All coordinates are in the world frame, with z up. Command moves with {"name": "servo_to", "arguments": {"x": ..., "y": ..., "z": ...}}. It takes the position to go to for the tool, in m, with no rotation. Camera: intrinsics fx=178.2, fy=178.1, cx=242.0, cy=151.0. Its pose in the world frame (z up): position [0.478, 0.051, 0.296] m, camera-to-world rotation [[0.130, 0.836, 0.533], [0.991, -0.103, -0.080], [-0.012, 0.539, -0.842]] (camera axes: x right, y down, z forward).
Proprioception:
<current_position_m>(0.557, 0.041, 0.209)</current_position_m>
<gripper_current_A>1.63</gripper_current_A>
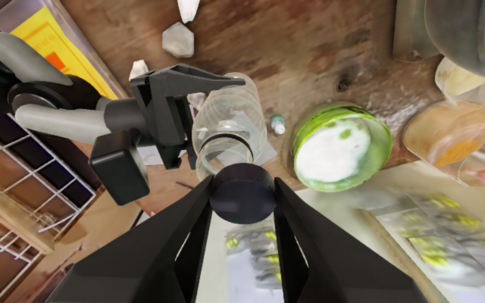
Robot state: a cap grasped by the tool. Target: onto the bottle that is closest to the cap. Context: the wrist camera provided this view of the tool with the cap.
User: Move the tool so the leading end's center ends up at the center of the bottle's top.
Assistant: {"name": "servo_to", "arguments": {"x": 0.549, "y": 0.030, "z": 0.203}}
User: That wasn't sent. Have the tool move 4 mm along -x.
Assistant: {"name": "servo_to", "arguments": {"x": 0.553, "y": 0.041, "z": 0.209}}
